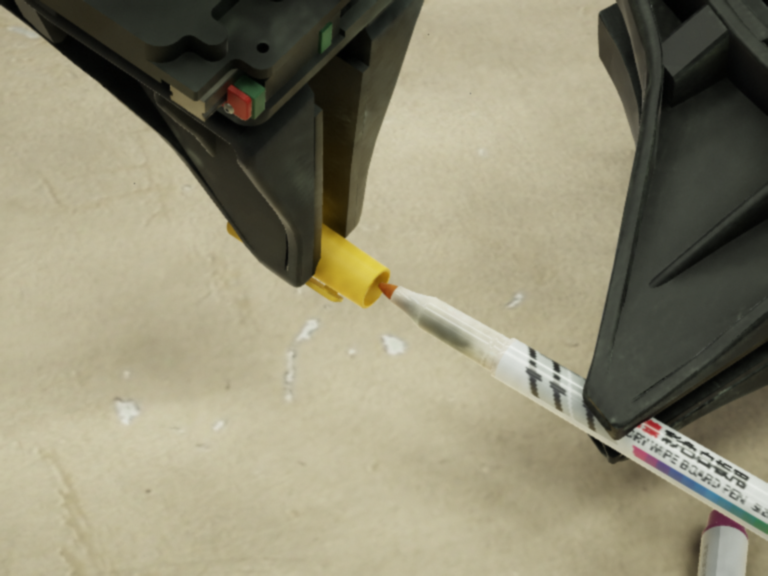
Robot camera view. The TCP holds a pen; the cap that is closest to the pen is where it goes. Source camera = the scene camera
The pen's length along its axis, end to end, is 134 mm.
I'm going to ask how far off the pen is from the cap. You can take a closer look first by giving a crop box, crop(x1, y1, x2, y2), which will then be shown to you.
crop(340, 220, 480, 360)
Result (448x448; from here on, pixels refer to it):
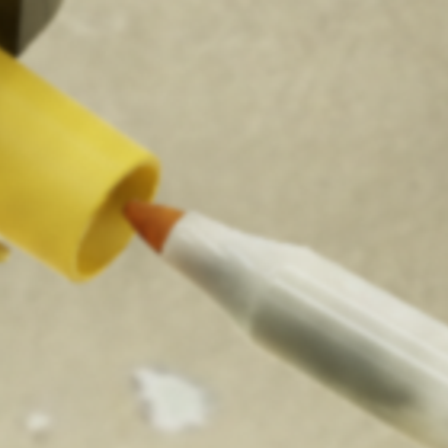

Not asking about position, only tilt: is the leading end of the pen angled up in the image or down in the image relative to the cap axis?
down

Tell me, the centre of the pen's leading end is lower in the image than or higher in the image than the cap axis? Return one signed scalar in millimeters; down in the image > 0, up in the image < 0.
-1.2

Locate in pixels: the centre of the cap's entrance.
(116, 220)

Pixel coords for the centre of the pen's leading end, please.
(125, 206)

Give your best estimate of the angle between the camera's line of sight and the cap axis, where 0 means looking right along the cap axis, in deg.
72

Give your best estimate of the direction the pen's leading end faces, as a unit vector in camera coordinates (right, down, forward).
[-0.82, -0.48, 0.31]

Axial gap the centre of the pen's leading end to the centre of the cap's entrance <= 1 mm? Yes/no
yes

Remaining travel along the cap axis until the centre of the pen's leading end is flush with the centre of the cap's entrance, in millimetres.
0.4 mm

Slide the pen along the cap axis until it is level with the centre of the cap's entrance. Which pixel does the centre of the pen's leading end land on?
(120, 203)
